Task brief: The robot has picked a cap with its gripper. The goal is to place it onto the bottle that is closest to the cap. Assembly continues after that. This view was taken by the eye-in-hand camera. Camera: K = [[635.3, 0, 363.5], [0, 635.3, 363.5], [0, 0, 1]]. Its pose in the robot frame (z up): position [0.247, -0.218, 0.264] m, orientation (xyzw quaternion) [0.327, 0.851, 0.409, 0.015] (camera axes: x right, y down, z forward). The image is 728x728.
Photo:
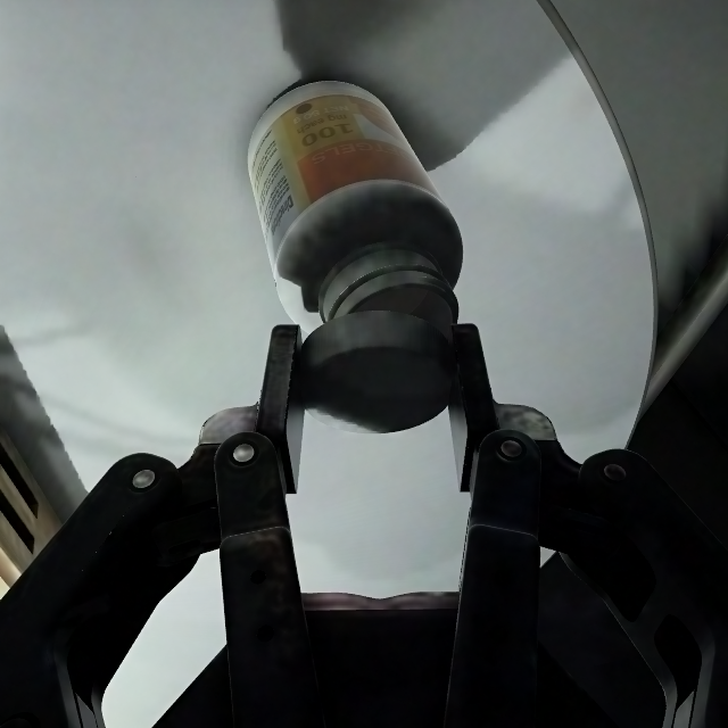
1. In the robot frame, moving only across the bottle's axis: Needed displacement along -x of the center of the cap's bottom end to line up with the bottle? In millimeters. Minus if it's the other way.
7.7
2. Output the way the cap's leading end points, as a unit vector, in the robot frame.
[-0.25, 0.04, -0.97]
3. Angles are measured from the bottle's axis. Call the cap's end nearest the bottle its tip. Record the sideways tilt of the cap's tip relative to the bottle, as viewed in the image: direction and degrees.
Right, 14°
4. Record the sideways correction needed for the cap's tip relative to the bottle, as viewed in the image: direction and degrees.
Left, 14°
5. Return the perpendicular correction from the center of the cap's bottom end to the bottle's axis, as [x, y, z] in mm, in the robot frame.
[-7.7, 2.4, 0.0]
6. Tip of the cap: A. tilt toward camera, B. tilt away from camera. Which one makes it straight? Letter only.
B
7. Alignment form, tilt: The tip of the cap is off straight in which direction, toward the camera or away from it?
The tip is off straight by 3° toward the camera.
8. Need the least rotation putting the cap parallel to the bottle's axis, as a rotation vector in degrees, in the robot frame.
[-2, -14, 0]
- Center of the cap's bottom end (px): [374, 360]
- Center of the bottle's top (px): [397, 334]
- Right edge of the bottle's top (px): [458, 310]
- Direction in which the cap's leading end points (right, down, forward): [-0.02, -0.80, 0.60]
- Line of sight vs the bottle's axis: 47°
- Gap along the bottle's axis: 5.6 mm
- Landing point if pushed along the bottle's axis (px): [369, 345]
